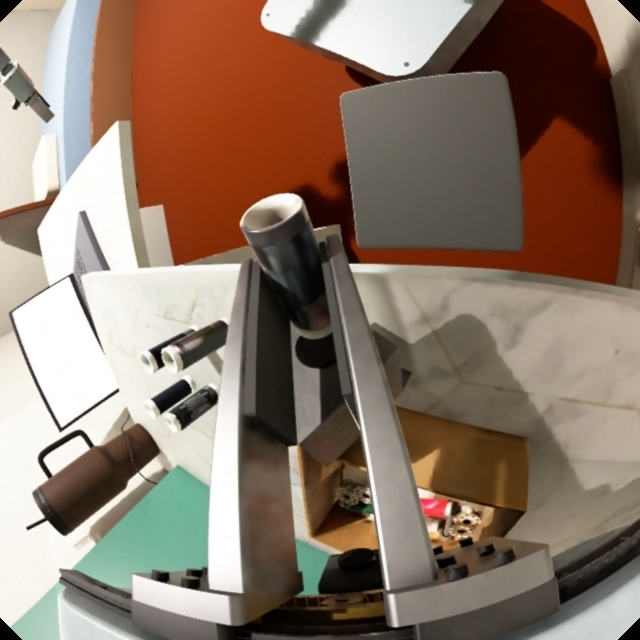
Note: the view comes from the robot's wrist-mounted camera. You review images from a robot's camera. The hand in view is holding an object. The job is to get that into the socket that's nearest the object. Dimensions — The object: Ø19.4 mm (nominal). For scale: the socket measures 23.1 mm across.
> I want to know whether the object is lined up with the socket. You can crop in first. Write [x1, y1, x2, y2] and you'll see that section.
[200, 140, 490, 430]
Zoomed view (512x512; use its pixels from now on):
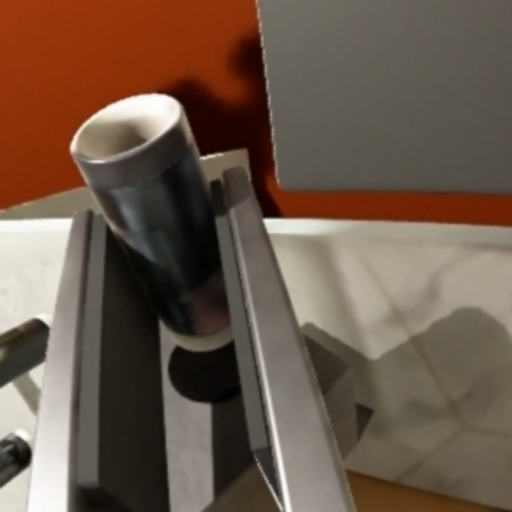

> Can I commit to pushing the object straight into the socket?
Not yet. Shift the object 2.6 mm to the left and 5.1 mm nearer to the camera. Then push it straight in.
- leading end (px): (208, 316)
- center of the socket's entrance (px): (214, 360)
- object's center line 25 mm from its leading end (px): (174, 239)
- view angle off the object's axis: 40°
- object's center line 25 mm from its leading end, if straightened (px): (174, 236)
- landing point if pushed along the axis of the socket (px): (218, 340)
